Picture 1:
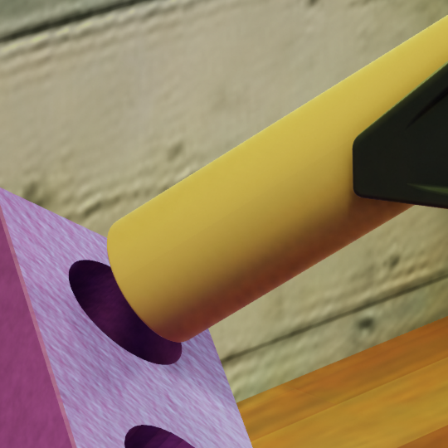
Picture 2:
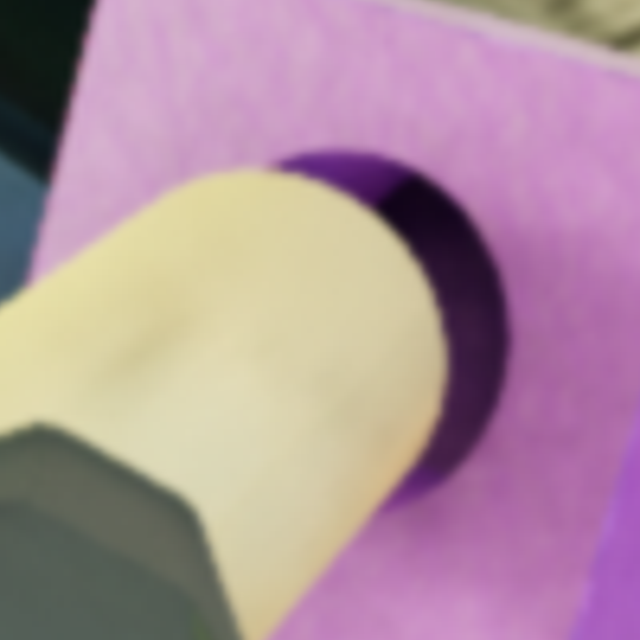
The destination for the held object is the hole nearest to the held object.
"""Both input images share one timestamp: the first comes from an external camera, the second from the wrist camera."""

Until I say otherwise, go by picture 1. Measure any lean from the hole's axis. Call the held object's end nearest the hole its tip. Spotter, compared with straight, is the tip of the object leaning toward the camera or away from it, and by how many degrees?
Away from the camera, 4°

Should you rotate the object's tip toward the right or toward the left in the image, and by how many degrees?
Toward the right, 15°

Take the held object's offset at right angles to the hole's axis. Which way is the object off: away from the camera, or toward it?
toward

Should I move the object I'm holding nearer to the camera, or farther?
I should move it farther.
